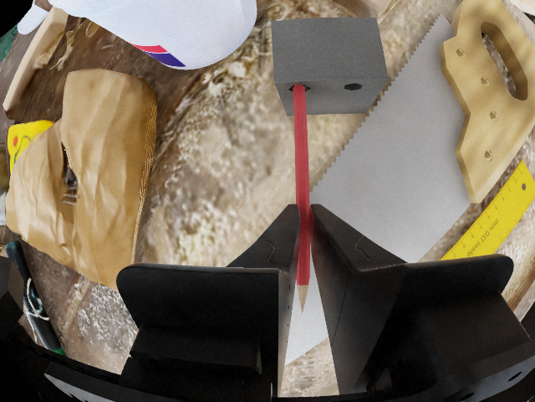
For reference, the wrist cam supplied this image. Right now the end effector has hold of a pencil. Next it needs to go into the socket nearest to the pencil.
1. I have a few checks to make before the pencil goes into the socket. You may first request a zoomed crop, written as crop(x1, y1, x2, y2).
crop(250, 70, 350, 170)
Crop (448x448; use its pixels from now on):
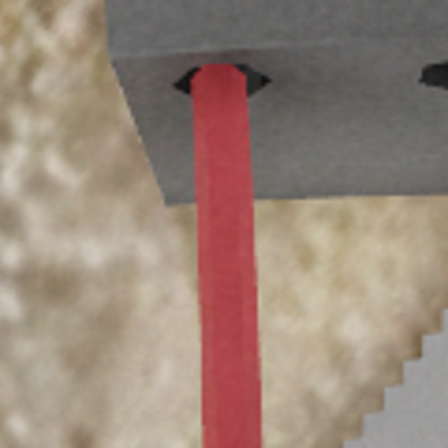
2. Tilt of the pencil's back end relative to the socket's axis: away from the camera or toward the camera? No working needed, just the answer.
toward
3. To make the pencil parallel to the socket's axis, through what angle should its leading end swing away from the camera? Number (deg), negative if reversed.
-11
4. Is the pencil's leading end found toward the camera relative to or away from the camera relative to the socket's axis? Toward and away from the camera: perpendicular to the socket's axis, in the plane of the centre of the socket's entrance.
toward
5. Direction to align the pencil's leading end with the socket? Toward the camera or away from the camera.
away
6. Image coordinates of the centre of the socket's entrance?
[221, 83]
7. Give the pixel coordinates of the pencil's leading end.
[218, 77]
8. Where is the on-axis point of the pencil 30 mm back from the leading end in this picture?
[229, 329]
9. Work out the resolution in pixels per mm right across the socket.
8.8
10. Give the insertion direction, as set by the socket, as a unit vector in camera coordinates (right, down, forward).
[-0.04, -1.00, -0.04]
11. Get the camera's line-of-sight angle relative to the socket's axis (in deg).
69°
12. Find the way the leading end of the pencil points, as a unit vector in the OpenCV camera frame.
[0.00, -0.99, 0.15]
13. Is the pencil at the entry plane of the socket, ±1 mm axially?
yes
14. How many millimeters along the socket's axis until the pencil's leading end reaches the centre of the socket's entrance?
0.6 mm
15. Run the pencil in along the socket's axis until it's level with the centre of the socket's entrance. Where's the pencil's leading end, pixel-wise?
[218, 72]
